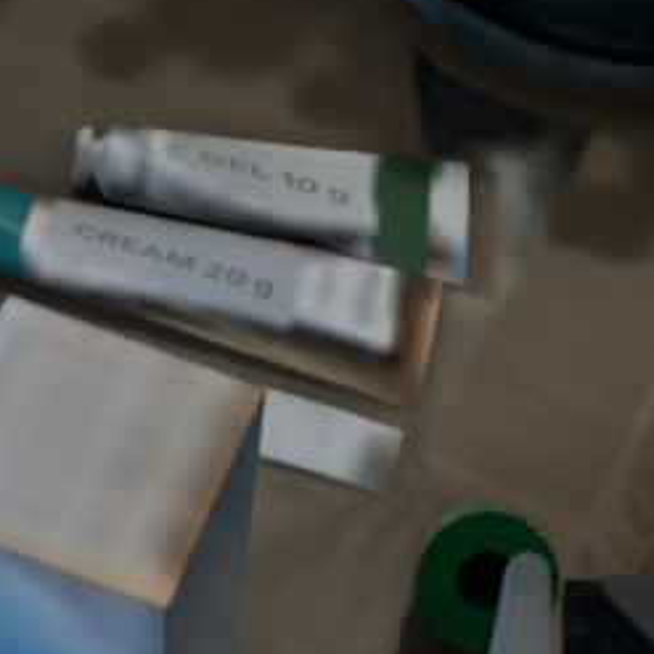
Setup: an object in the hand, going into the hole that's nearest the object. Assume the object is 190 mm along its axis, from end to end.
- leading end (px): (527, 574)
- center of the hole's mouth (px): (488, 583)
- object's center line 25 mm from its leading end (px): (526, 591)
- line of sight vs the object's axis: 6.3 deg
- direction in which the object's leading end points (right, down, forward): [0.03, -0.06, 1.00]
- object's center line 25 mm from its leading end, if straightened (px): (535, 589)
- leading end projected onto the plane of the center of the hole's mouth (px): (523, 564)

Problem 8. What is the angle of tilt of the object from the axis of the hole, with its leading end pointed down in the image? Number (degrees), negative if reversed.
-0.9

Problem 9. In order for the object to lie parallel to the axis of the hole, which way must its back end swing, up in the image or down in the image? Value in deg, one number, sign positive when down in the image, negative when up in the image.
-0.9

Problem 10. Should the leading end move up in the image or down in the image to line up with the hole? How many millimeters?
3.4 mm down

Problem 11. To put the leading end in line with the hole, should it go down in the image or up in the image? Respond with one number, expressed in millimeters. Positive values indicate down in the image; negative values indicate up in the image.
3.4

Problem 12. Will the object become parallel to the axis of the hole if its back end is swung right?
yes
